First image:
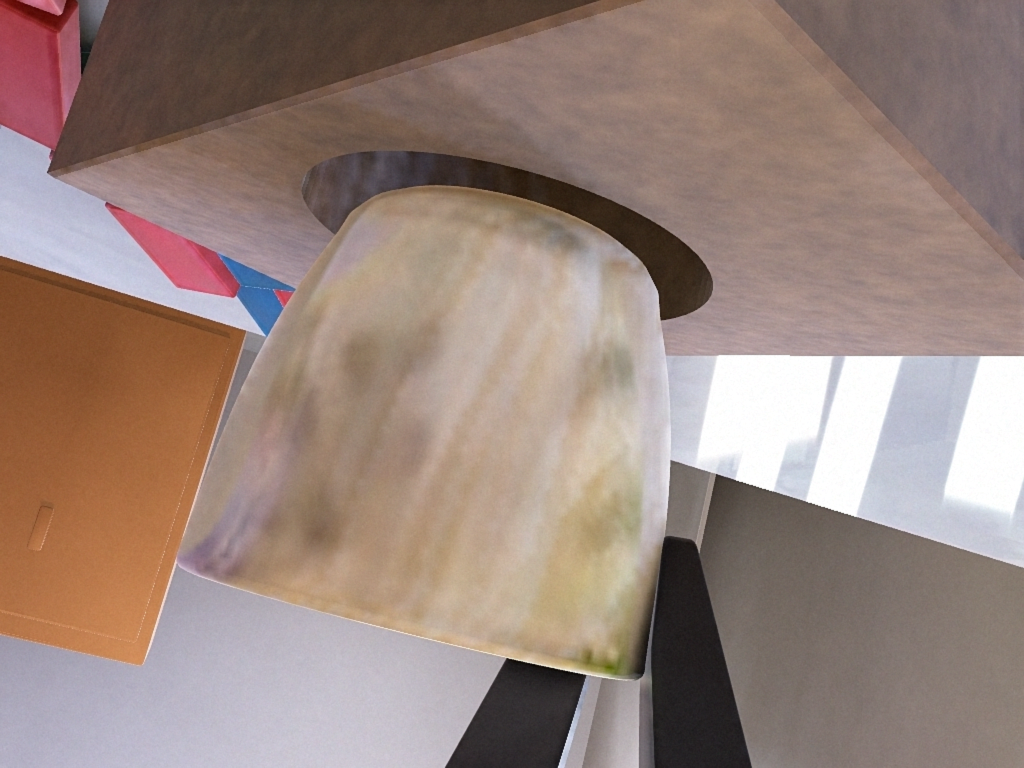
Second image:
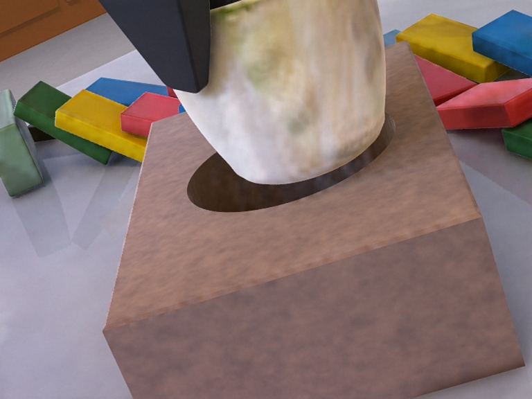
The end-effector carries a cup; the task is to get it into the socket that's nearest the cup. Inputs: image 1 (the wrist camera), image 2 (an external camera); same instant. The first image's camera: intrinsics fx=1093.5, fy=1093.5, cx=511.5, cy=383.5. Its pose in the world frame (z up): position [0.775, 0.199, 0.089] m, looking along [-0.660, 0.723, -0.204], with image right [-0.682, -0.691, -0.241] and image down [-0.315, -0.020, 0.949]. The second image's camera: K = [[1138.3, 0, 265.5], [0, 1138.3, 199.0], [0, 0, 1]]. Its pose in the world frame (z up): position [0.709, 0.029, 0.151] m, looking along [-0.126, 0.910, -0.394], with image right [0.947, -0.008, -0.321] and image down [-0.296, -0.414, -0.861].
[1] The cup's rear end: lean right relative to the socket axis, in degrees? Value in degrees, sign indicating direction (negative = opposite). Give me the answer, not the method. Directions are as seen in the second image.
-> -1
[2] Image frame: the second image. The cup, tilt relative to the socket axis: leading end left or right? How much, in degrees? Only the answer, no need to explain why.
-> 1° right
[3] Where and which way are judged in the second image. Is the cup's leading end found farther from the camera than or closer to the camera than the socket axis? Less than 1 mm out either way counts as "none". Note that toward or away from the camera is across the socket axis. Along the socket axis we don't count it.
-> Closer
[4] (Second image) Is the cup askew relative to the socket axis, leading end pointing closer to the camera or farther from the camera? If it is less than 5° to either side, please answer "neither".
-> neither
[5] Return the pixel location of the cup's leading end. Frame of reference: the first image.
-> [509, 238]
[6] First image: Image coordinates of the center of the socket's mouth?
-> [505, 249]
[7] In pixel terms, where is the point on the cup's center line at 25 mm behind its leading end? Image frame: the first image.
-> [461, 422]
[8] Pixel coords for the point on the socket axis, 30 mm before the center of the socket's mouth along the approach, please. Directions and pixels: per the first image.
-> [451, 456]
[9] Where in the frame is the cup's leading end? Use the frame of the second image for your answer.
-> [312, 153]
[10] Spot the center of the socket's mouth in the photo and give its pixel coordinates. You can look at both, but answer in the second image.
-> [289, 155]
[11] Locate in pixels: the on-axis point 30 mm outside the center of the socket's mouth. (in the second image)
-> [253, 53]
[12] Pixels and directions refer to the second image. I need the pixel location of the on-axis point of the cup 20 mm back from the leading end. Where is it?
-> [287, 84]
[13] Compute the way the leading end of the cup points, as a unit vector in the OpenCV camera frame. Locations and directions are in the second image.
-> [0.33, 0.86, 0.38]
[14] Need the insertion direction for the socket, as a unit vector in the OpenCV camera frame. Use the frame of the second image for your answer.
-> [0.32, 0.86, 0.39]
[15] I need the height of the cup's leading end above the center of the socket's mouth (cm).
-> 0.2
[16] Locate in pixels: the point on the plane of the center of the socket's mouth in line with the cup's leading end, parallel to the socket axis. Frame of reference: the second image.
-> [315, 159]
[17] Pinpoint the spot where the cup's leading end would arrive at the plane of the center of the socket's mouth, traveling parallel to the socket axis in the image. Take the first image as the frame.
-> [512, 225]
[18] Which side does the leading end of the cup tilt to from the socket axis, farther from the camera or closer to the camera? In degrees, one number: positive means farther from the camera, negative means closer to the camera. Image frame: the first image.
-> -1
